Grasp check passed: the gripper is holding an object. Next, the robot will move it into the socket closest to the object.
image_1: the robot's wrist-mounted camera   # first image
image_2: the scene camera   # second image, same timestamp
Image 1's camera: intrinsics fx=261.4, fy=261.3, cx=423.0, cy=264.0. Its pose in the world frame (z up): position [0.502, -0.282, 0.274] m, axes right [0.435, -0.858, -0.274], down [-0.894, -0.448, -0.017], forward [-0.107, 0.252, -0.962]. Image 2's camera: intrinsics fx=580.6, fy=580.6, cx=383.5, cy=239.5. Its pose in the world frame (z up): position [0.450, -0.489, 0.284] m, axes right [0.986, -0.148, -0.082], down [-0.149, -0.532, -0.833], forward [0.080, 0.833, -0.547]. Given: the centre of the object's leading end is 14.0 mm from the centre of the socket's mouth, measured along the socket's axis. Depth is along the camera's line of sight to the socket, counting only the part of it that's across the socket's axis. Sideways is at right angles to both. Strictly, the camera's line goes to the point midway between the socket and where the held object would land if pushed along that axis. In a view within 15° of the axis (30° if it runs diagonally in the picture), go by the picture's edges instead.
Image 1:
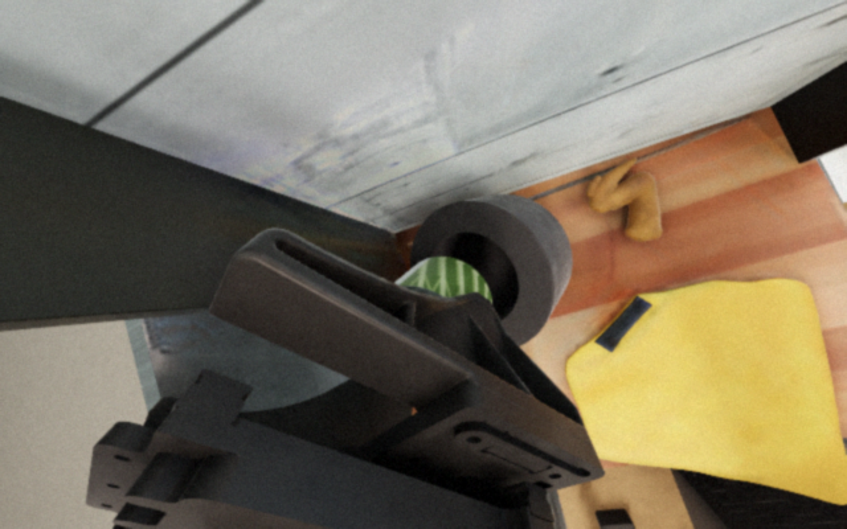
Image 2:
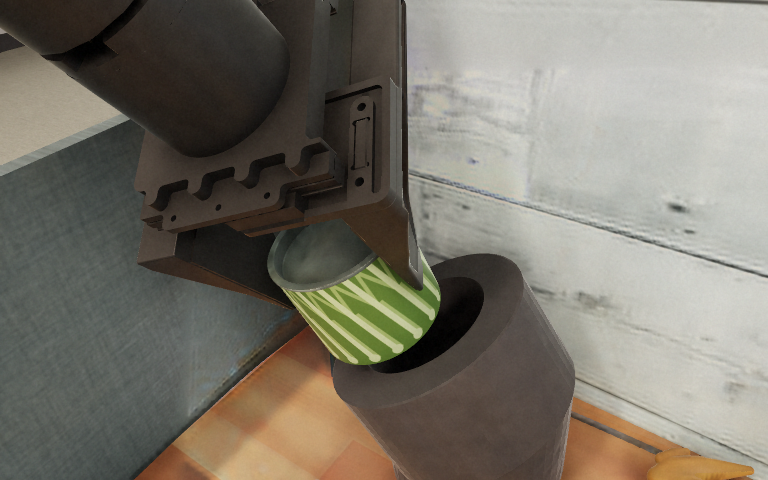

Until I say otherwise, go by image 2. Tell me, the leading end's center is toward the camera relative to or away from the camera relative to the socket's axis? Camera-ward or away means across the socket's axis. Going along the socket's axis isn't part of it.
away

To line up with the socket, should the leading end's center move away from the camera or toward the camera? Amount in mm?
9.2 mm toward

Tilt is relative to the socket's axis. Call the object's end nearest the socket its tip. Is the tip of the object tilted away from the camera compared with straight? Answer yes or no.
yes

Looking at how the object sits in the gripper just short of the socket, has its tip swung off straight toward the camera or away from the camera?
Its tip has swung 16° away from the camera.

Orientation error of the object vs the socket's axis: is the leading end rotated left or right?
left
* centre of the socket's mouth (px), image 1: (469, 280)
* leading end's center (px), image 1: (445, 300)
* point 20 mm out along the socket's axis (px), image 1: (454, 290)
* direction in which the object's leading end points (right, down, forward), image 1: [0.35, -0.31, 0.88]
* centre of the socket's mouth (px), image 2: (422, 322)
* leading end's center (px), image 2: (380, 311)
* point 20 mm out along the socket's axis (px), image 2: (401, 292)
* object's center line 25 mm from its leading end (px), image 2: (360, 279)
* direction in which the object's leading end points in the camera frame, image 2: [0.40, 0.70, 0.59]
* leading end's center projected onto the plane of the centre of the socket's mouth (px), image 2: (395, 331)
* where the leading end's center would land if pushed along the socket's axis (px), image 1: (455, 293)
